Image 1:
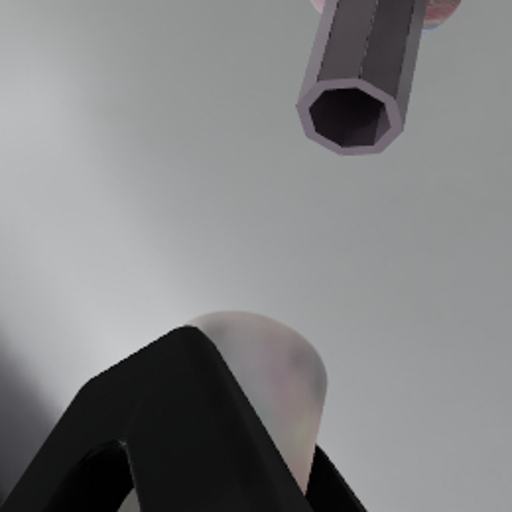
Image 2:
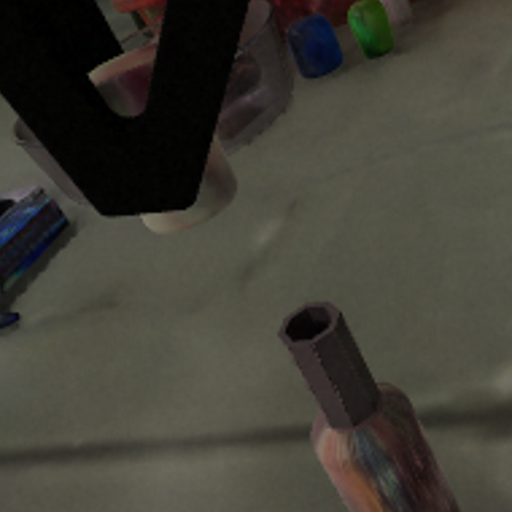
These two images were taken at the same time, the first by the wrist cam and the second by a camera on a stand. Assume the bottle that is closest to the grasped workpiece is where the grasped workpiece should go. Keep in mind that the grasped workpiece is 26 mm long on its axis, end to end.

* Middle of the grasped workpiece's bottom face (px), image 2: (194, 207)
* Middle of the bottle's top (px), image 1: (349, 118)
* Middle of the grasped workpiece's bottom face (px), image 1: (249, 359)
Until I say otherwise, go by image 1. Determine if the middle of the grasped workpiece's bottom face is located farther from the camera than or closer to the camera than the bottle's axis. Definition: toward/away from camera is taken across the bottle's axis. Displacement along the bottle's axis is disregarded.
Farther
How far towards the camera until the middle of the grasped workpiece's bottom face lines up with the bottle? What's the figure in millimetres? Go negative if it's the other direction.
6.6
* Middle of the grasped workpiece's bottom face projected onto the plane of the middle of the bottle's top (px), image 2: (271, 342)
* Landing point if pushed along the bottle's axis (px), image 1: (305, 148)
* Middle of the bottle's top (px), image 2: (308, 323)
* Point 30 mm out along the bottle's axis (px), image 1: (302, 320)
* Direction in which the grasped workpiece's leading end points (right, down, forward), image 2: [0.35, 0.81, 0.48]
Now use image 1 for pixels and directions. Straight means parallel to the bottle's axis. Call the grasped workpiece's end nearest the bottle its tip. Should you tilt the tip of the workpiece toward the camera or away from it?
toward
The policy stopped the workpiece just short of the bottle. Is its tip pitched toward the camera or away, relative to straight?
Its tip is pitched away from the camera.
